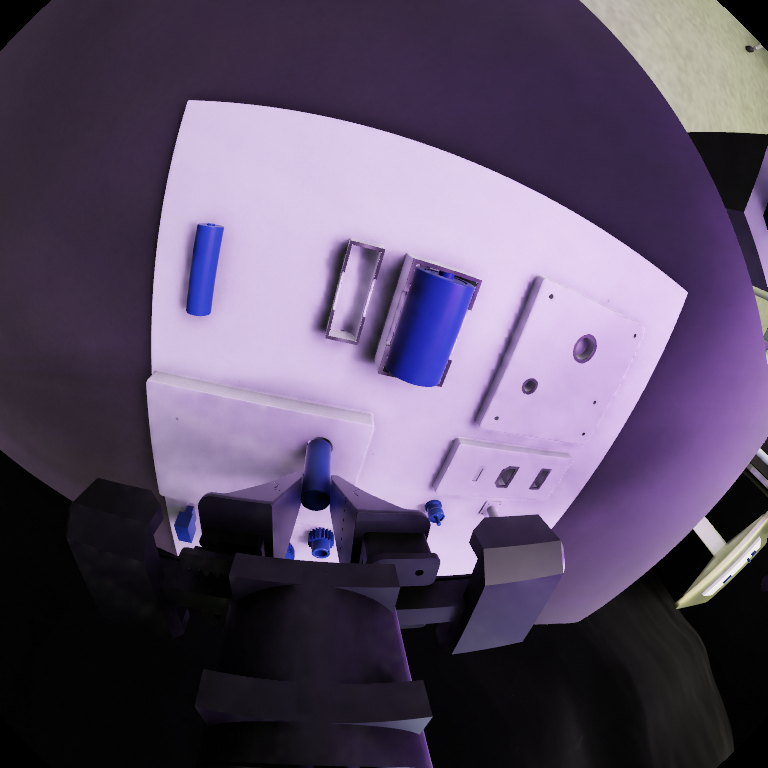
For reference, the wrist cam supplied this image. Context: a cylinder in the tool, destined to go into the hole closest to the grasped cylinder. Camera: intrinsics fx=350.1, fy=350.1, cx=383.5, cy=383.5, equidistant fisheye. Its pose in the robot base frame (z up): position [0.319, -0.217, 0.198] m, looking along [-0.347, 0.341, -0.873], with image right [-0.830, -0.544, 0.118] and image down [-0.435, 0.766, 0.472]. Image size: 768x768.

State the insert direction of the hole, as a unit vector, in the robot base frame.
[0.00, 0.00, -1.00]

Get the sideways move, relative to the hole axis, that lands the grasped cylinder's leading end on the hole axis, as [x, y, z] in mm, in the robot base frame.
[-0.6, 0.3, 0.0]

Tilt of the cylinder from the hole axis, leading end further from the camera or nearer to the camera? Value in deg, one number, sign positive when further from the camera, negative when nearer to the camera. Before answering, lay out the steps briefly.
Leading end at (318, 448)
30 mm back along its center line: (316, 478)
If it were straight, that would be at (317, 481)
The difference has a component of 2.5 px nearer to the camera
At about 1.25 px/mm, that's 2.5 / 1.25 = 2.0 mm
Its back end leans asin(2.0 / 30) = 4° that way, so its leading end points further from the camera
Answer: 4

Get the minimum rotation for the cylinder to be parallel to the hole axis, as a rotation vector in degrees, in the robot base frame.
[-3, -2, 0]

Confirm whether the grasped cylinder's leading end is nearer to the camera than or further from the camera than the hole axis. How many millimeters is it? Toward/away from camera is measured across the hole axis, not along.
0.6 mm nearer

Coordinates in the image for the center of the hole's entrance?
(319, 447)

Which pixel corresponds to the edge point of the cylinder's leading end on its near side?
(319, 438)

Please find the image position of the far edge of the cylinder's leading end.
(318, 458)

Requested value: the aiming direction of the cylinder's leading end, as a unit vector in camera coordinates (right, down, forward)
[-0.12, -0.41, 0.90]

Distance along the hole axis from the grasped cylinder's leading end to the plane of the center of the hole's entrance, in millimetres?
1.7 mm

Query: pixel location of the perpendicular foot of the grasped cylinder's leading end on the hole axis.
(319, 449)

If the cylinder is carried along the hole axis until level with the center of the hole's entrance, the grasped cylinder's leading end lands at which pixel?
(319, 447)
